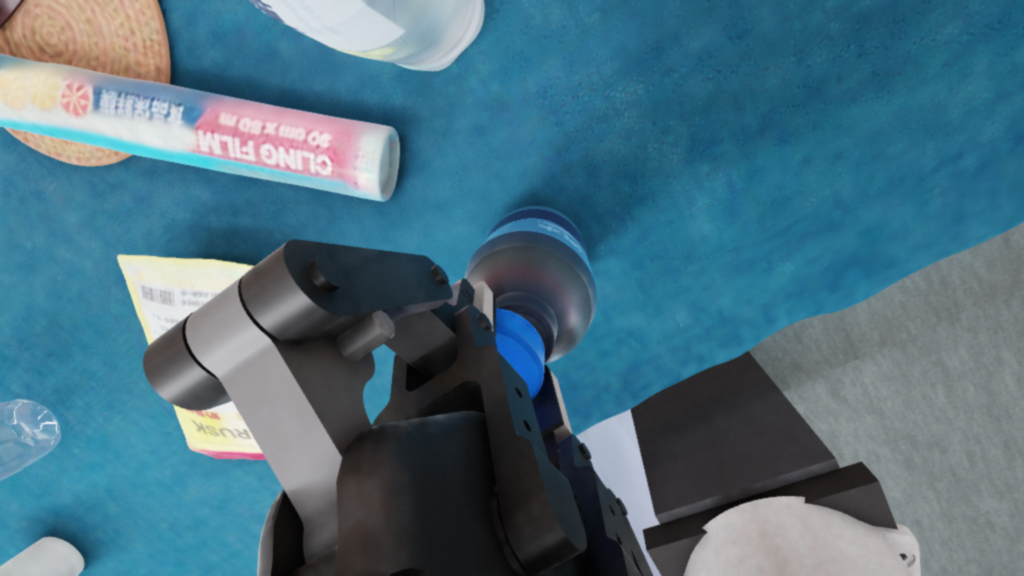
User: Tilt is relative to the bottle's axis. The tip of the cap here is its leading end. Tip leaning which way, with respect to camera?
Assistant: Toward the camera.

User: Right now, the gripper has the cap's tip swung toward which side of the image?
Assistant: Left

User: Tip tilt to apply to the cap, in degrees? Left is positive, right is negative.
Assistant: -4°

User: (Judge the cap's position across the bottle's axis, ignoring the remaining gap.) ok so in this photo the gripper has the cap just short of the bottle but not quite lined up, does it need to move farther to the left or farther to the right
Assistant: farther to the right

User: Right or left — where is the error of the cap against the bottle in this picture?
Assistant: Left

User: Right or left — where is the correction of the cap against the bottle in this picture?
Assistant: Right

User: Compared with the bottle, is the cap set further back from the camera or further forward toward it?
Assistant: Further back
